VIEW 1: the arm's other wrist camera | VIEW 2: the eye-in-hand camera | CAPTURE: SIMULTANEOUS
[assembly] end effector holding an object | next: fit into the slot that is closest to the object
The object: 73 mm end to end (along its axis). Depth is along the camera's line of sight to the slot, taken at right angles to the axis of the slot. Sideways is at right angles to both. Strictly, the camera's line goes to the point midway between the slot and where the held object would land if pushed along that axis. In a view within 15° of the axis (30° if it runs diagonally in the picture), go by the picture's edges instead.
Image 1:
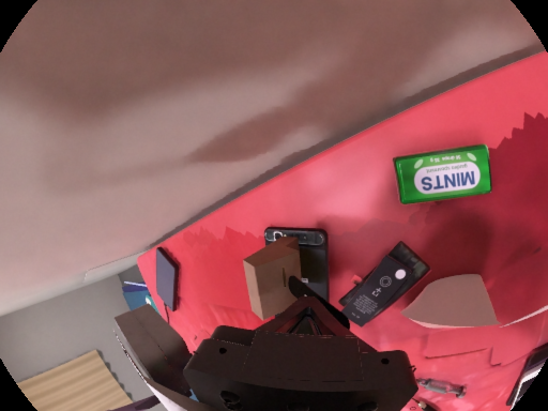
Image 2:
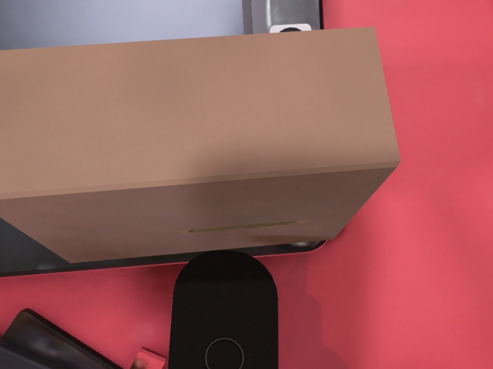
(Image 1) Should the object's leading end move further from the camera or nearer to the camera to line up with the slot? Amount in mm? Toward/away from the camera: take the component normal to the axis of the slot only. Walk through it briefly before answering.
Image 1: leading end at (288, 281), slot at (284, 277)
Image 2: leading end at (227, 250), slot at (244, 226)
Let g be the gap along the axis, d the offset away from image 1's camera, and s the offset downward in image 1
s ≈ 1.0 mm
In image 1 it looks 5.0 mm out along the axis: 0.67 g + 0.75 d = 5.0
In image 2 it looks 3.8 mm out along the axis: 0.97 g + 0.16 d - 0.17 s = 3.8
Solving: g = 3.5 mm, d = 3.5 mm
So: 3.5 mm nearer
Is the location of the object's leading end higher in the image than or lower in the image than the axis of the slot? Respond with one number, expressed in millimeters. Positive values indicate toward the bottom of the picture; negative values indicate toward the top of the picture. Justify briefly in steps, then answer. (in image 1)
Leading end at (288, 281), slot at (284, 277)
Gap along the axis ≈ 3.5 mm
Pushed straight in, it lands at (286, 279)
Its miss has a component of 1.1 px toward the bottom of the picture
Scale that way ≈ 1.14 px/mm
Offset = 1.1 / 1.14 = 1.0 mm
So: 1.0
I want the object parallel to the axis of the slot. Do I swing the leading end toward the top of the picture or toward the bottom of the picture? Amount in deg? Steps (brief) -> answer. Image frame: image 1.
Leading end at (288, 281)
20 mm back along its center line: (302, 292)
If it were straight, that would be at (304, 289)
The difference has a component of 3.9 px toward the bottom of the picture
At about 1.25 px/mm, that's 3.9 / 1.25 = 3.1 mm
Its rear end leans asin(3.1 / 20) = 9° that way, so its leading end points toward the top of the picture
So: 9° down
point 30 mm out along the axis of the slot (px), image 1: (307, 289)
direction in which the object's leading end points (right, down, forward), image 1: [-0.47, -0.19, 0.86]
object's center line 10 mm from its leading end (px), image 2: (225, 309)
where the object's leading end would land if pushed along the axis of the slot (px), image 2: (225, 231)
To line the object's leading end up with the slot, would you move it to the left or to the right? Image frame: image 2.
right
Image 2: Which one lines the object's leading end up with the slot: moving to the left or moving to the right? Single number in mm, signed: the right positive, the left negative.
3.3
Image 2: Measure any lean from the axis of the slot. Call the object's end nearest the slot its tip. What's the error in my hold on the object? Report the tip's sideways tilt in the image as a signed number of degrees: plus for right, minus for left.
7°
